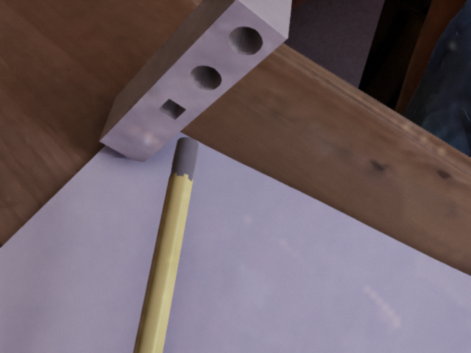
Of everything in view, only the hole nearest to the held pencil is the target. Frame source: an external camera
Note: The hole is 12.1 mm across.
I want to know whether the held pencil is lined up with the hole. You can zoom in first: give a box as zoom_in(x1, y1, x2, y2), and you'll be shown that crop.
zoom_in(60, 50, 280, 270)
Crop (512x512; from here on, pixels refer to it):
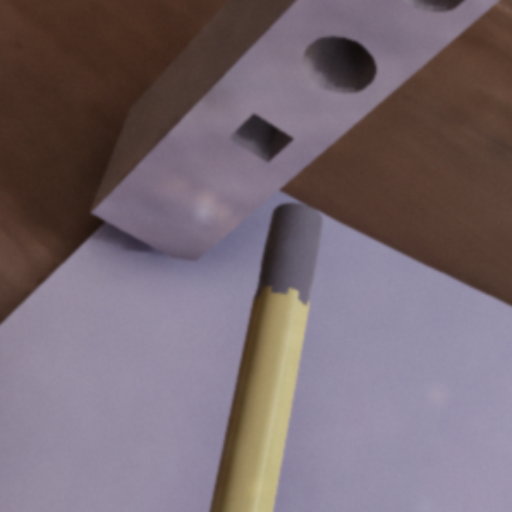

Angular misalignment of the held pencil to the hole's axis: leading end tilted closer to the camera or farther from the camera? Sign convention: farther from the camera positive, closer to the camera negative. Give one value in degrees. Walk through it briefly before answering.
If it were straight, the held pencil would be seen about 50° from end-on
It's seen about 56° from end-on
Its rear end leans 56 - 50 = 6° farther from the camera, so its leading end points closer to the camera
Final answer: -6

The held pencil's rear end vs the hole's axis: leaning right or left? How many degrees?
3° right

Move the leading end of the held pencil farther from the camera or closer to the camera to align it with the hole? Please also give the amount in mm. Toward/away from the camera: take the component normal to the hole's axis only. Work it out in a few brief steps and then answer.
Leading end at (298, 214), hole at (339, 65)
Gap along the axis ≈ 34.8 mm
Pushed straight in, it lands at (338, 52)
Its miss has a component of 12.1 px closer to the camera
Scale that way ≈ 4.68 px/mm
Offset = 12.1 / 4.68 = 2.6 mm
Final answer: 2.6 mm farther

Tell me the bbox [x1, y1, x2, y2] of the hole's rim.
[302, 36, 376, 93]

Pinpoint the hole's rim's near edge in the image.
(346, 37)

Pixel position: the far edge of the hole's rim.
(332, 92)

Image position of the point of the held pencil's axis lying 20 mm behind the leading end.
(274, 337)

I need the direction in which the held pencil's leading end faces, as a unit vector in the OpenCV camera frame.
[0.11, -0.85, 0.52]

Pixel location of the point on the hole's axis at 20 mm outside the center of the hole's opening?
(317, 153)

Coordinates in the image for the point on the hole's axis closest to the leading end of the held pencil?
(299, 227)
